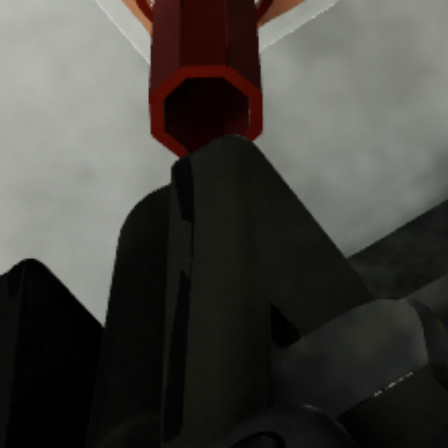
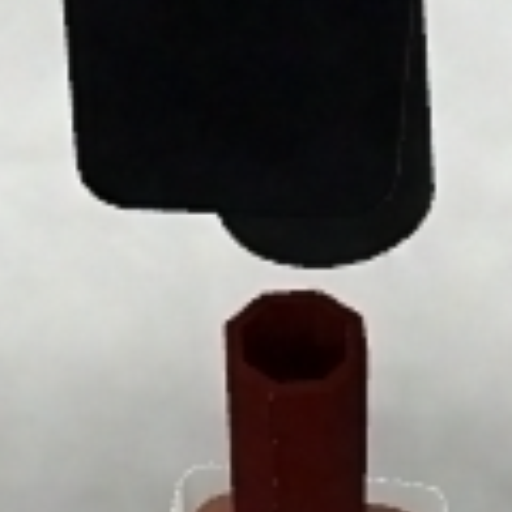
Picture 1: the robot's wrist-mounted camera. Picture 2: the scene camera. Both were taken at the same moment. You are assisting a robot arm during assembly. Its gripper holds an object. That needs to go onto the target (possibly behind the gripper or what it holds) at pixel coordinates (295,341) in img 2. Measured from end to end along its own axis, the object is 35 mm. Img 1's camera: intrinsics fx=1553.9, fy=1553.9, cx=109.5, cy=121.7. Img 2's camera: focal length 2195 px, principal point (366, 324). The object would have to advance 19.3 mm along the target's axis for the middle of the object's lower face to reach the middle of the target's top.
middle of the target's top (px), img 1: (206, 114)
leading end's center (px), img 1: (204, 252)
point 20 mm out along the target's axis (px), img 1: (207, 226)
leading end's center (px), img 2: (325, 194)
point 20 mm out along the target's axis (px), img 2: (293, 165)
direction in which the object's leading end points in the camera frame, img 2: [0.06, 0.70, 0.72]
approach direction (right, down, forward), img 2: [-0.02, 0.69, 0.73]
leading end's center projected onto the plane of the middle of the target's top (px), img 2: (325, 364)
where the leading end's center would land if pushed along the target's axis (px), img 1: (203, 143)
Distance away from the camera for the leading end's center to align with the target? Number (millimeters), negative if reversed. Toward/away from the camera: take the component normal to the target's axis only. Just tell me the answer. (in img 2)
+2.6
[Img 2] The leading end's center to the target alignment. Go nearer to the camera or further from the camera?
further
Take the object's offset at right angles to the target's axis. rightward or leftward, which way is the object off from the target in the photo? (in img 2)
rightward
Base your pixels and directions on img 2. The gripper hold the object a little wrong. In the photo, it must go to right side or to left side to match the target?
Left side
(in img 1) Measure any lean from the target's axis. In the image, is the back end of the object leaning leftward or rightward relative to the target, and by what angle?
Leftward, 2.4°
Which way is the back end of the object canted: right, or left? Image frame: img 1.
It's canted left.
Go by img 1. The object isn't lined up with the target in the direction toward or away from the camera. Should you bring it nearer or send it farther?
Nearer
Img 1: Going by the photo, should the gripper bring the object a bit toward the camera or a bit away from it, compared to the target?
A bit toward the camera, 3.6 mm.
